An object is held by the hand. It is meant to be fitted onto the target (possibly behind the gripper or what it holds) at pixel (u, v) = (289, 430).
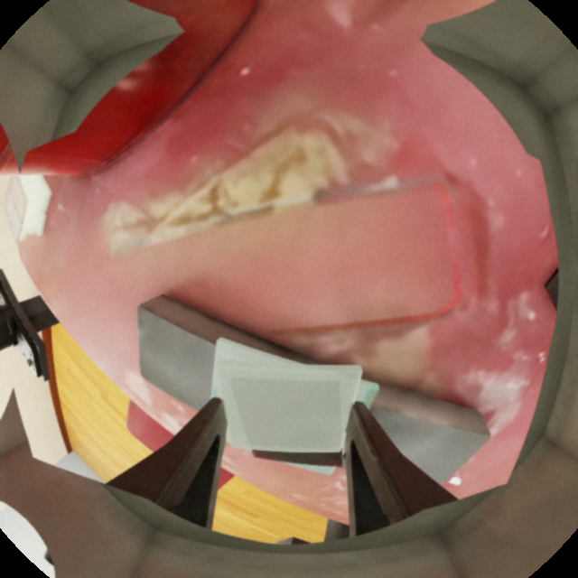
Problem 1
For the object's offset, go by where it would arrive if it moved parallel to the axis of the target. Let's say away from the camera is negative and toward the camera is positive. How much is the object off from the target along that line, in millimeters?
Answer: +18.7 mm
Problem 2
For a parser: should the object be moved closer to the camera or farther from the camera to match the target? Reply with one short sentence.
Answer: It should be moved farther from the camera.
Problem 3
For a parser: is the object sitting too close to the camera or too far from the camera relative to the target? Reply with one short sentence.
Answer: It is too close to the camera.
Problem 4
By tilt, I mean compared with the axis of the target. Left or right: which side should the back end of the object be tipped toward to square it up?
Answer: Left
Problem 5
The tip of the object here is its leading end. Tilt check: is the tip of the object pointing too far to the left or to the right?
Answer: left
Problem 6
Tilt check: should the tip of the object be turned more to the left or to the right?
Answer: right
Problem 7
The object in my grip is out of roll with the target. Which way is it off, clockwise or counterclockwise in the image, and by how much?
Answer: Clockwise, by 10°.
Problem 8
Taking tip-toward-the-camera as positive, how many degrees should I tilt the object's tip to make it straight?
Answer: -3 degrees
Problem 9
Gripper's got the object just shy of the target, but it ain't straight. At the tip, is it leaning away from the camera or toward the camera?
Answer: Toward
